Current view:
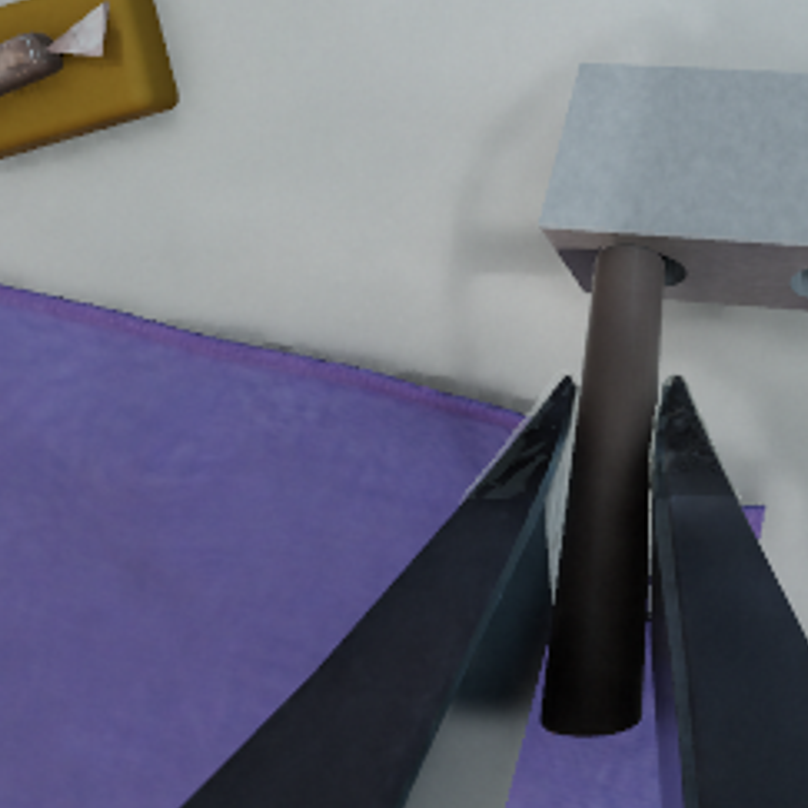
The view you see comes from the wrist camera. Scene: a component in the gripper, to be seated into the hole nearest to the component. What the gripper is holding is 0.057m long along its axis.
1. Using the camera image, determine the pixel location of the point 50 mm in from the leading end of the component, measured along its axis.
[599, 639]
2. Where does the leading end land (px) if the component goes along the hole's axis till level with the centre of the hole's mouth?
[631, 257]
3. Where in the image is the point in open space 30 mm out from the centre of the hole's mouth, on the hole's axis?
[617, 457]
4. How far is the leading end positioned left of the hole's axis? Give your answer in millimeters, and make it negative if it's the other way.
2.9
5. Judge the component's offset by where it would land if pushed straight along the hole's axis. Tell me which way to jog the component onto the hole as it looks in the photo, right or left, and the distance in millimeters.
Right, 2.9 millimeters
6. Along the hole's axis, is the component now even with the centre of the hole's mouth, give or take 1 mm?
yes
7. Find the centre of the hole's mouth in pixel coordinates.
[645, 270]
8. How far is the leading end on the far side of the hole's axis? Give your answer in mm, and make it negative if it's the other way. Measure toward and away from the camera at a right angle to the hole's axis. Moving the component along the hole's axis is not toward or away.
-5.9
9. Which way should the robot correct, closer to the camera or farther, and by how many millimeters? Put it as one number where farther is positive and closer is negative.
+5.9 mm
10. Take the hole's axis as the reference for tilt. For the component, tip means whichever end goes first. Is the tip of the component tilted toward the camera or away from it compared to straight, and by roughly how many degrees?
Away from the camera, 2.9°
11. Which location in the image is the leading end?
[630, 261]
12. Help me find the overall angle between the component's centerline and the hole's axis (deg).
5.3°
